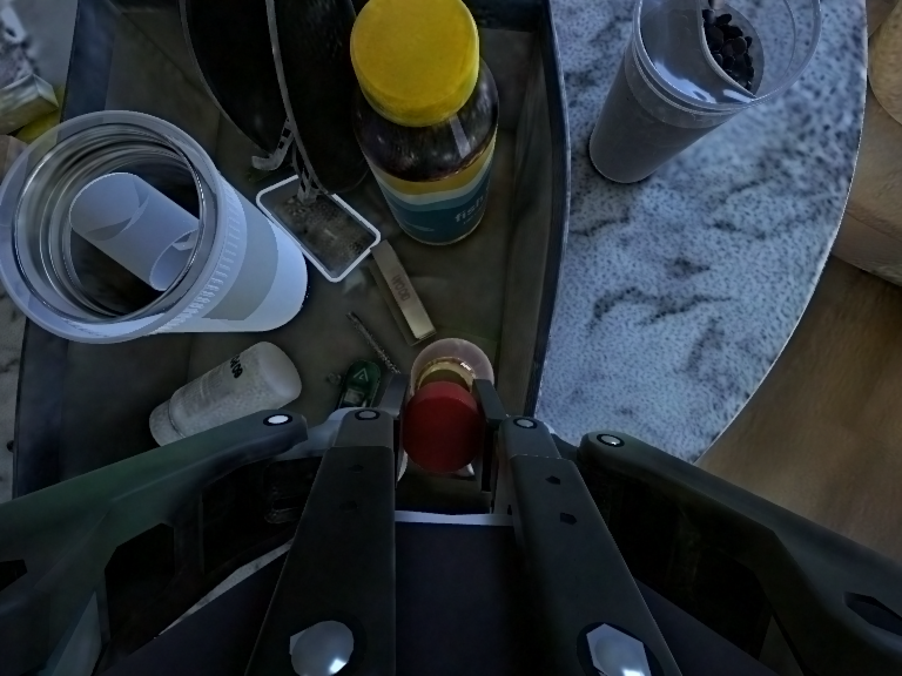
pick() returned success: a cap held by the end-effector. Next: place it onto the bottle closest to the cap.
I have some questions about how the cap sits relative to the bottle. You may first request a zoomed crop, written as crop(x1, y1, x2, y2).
crop(380, 340, 520, 480)
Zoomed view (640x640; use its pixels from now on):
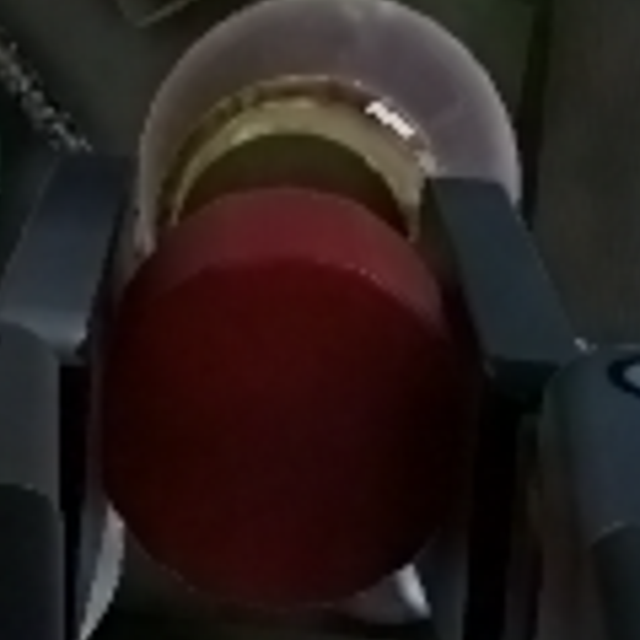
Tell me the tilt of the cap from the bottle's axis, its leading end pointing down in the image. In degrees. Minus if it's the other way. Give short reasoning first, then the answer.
Leading end at [282, 344]
10 mm back along its center line: [283, 406]
If it were straight, that would be at [273, 369]
The difference has a component of 38.1 px down in the image
At about 15.46 px/mm, that's 38.1 / 15.46 = 2.5 mm
Its rear end leans asin(2.5 / 10) = 14° that way, so its leading end points up in the image
Answer: -14
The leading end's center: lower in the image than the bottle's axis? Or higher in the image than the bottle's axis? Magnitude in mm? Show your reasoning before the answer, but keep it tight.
Leading end at [282, 344], bottle at [290, 249]
Gap along the axis ≈ 7.9 mm
Pushed straight on, it lands at [289, 328]
Its miss has a component of 78.2 px down in the image
Scale that way ≈ 13.26 px/mm
Offset = 78.2 / 13.26 = 5.9 mm
Answer: 5.9 mm lower
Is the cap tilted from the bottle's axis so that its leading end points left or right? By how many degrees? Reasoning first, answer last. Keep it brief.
Leading end at [282, 344]
10 mm back along its center line: [283, 406]
If it were straight, that would be at [273, 369]
The difference has a component of 10.5 px right
At about 15.27 px/mm, that's 10.5 / 15.27 = 0.7 mm
Its rear end leans asin(0.7 / 10) = 4° that way, so its leading end points left
Answer: 4° left
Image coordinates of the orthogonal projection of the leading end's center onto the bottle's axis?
[283, 261]
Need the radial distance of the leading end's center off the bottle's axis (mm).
5.9
